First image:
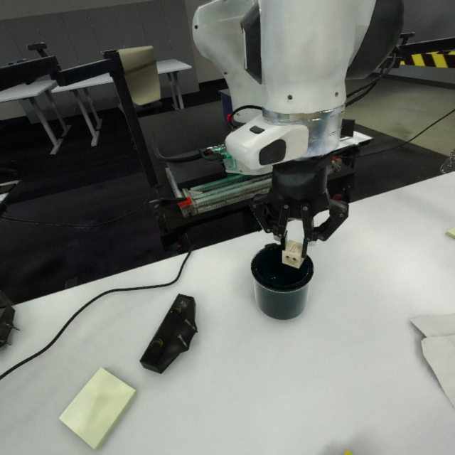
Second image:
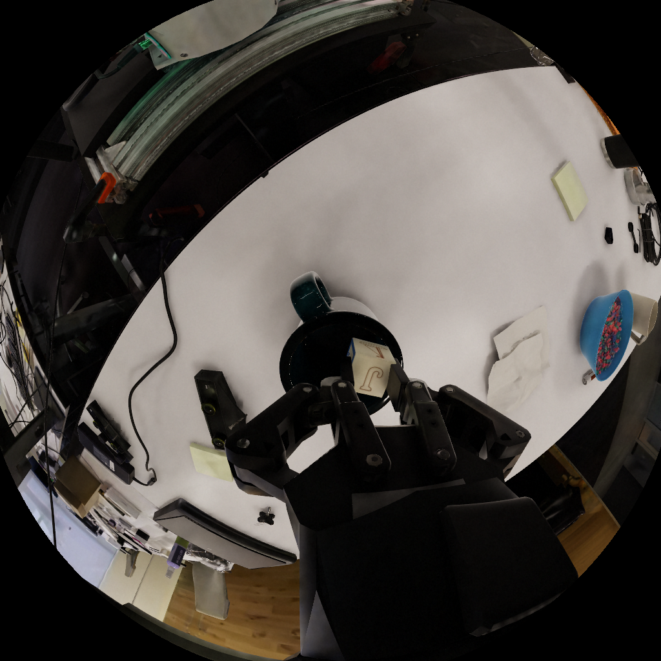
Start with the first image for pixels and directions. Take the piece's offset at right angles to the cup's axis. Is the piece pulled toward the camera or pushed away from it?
pushed
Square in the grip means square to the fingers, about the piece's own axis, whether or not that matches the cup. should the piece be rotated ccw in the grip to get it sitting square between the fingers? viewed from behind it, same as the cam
yes
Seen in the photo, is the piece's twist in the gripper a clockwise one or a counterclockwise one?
It's a clockwise twist.
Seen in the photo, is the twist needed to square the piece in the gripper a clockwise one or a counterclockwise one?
It's a counterclockwise twist.
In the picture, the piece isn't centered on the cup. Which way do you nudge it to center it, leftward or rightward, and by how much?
Leftward, 19 mm
